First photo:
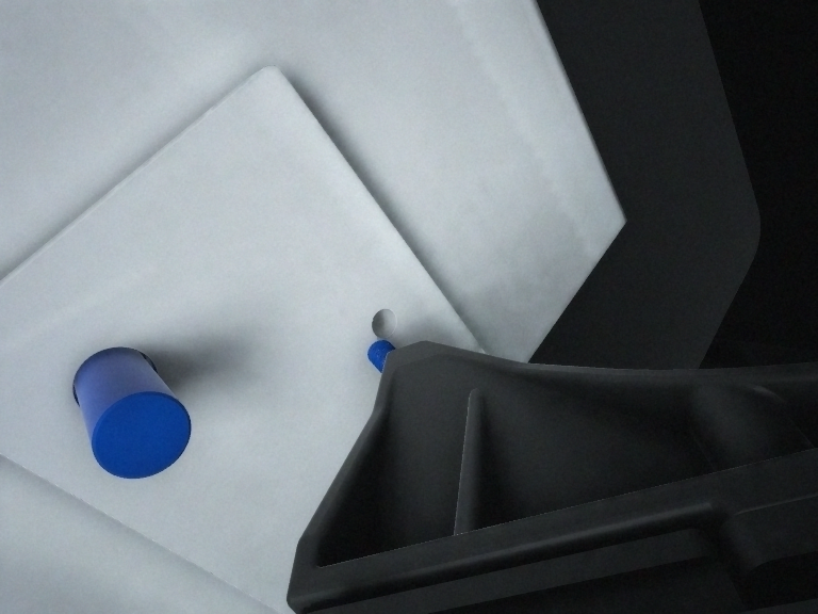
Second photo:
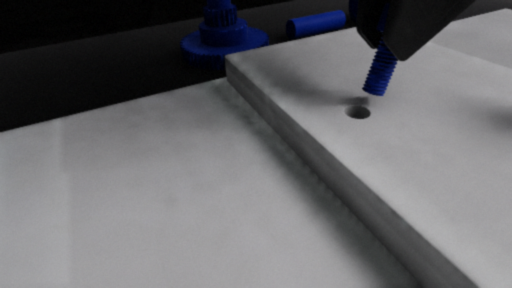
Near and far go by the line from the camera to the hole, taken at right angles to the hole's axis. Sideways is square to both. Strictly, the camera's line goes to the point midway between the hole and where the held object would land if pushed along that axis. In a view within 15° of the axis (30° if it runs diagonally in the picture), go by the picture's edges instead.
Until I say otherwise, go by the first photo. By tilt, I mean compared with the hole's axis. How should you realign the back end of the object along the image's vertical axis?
Tilt it up
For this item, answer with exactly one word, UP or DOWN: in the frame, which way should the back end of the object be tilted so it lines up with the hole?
UP
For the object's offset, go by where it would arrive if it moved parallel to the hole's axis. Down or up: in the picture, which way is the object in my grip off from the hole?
down
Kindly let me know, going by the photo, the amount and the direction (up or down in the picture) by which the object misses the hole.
Down, 9 mm
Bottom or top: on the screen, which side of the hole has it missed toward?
bottom
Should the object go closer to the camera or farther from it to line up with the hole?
Farther
